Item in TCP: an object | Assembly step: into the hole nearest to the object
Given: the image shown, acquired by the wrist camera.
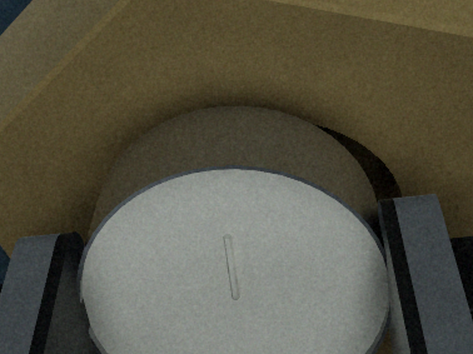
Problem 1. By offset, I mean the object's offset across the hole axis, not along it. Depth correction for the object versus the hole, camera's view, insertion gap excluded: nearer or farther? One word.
farther
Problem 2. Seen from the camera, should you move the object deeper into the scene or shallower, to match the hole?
Deeper
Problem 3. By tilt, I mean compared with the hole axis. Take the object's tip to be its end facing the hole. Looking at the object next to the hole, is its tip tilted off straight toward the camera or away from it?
Its tip is tilted off away from the camera.
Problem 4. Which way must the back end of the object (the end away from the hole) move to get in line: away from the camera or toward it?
Away from the camera
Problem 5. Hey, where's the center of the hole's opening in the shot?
(262, 224)
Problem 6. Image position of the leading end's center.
(237, 230)
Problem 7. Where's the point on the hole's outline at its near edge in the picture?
(263, 118)
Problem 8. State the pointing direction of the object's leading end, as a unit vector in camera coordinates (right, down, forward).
[0.01, -0.45, 0.89]
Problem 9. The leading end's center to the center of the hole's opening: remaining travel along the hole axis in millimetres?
6 mm
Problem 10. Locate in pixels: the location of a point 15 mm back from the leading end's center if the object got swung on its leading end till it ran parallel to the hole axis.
(236, 322)
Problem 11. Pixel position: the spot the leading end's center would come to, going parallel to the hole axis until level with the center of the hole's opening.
(237, 195)
